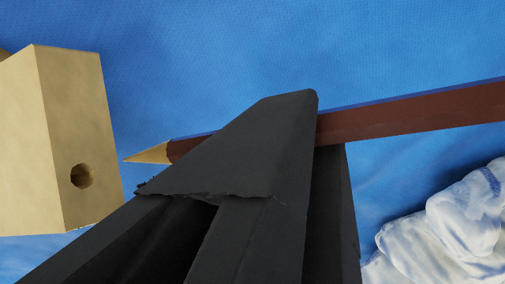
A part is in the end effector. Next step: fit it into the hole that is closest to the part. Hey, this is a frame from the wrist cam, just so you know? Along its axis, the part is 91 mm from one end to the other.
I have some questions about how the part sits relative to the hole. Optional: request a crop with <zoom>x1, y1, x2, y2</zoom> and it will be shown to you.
<zoom>20, 90, 210, 280</zoom>
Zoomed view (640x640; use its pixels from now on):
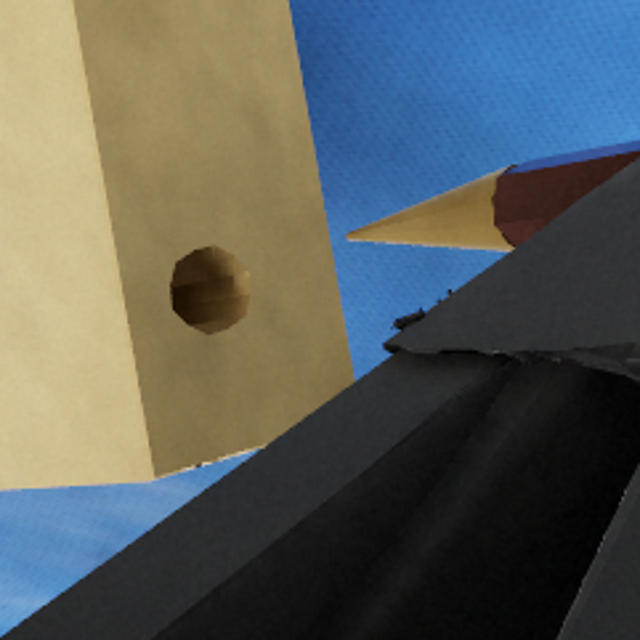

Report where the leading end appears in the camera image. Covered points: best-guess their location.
x=348, y=236

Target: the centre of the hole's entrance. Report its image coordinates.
x=211, y=289

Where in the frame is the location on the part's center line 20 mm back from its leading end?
x=525, y=207

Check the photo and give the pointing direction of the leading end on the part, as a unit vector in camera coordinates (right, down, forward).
[-0.84, 0.13, 0.52]

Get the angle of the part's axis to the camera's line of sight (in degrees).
39°

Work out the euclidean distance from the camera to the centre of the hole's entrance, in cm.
12.4 cm

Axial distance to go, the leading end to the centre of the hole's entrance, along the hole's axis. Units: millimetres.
17.9 mm

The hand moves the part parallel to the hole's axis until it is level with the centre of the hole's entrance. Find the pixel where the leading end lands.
x=222, y=263

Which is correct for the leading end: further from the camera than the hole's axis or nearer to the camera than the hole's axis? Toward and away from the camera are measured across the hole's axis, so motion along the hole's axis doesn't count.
Further

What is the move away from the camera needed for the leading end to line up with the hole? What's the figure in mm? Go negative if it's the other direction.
-1.6

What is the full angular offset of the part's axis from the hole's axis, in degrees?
2°
